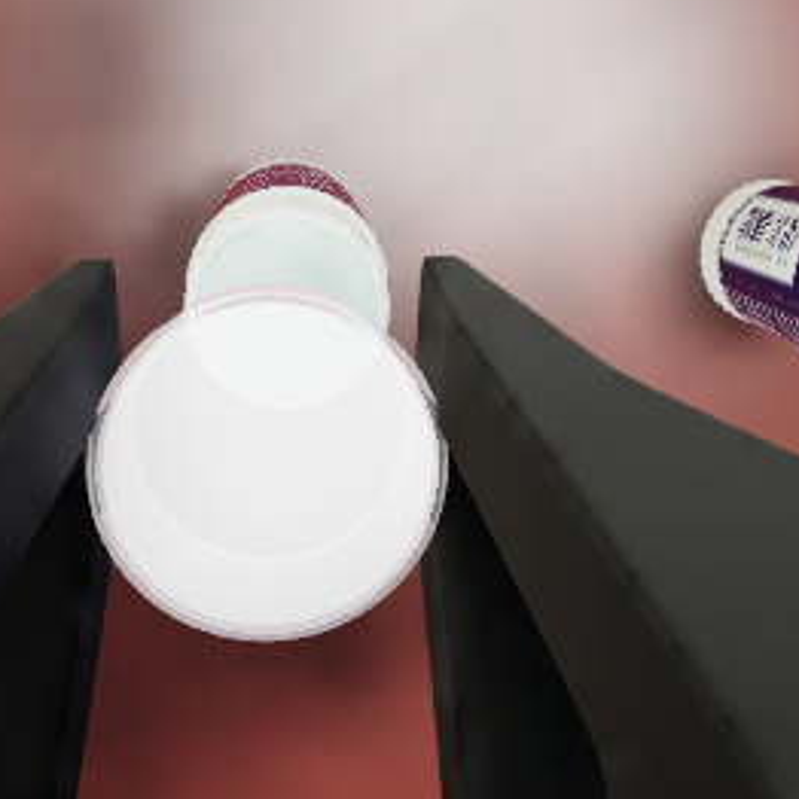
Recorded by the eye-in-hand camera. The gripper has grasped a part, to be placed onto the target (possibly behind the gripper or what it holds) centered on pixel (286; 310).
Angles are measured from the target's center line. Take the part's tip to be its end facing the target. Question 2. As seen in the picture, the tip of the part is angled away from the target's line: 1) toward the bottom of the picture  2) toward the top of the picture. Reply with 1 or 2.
1
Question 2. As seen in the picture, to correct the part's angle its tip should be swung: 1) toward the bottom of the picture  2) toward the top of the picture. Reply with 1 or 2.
2
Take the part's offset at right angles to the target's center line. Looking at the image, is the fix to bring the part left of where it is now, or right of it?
The fix is to bring it right.
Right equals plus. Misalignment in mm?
-1.4 mm
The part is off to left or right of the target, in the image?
Left
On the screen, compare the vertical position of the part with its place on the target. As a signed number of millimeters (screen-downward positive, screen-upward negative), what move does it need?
-5.0 mm
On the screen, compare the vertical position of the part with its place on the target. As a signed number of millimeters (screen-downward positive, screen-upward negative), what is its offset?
+5.0 mm
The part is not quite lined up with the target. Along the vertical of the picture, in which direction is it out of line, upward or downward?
Downward
